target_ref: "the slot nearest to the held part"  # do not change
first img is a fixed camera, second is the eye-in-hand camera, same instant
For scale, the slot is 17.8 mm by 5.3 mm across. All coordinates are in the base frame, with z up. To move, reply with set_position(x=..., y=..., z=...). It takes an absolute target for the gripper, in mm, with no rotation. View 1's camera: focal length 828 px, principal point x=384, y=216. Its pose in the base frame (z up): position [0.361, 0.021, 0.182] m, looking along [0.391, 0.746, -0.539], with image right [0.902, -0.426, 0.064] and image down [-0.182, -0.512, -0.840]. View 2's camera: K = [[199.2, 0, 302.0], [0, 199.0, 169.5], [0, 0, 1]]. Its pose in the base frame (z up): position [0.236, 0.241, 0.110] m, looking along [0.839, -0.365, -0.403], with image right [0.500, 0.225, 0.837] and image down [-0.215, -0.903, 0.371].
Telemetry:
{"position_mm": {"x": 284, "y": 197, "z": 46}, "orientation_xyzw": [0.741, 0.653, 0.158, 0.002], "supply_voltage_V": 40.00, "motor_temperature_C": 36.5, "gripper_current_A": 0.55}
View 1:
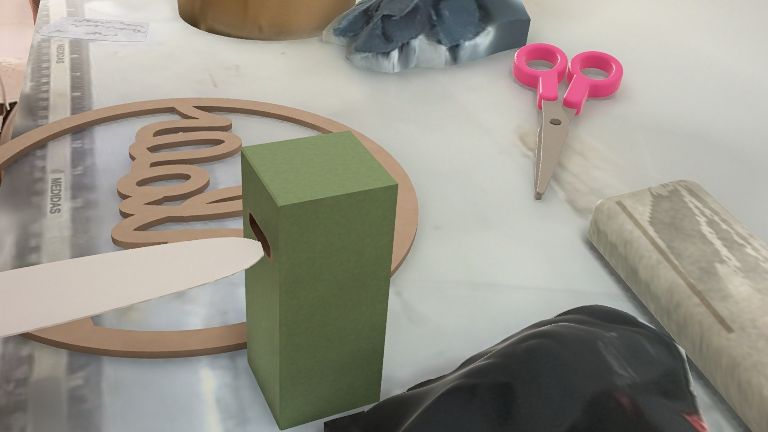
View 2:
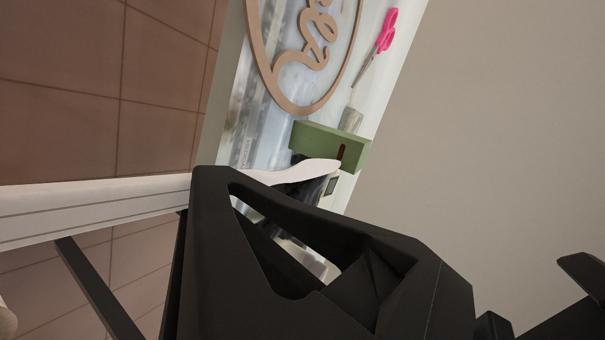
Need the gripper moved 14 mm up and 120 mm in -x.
set_position(x=164, y=197, z=60)
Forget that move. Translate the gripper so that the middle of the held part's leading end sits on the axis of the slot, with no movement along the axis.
set_position(x=284, y=208, z=42)
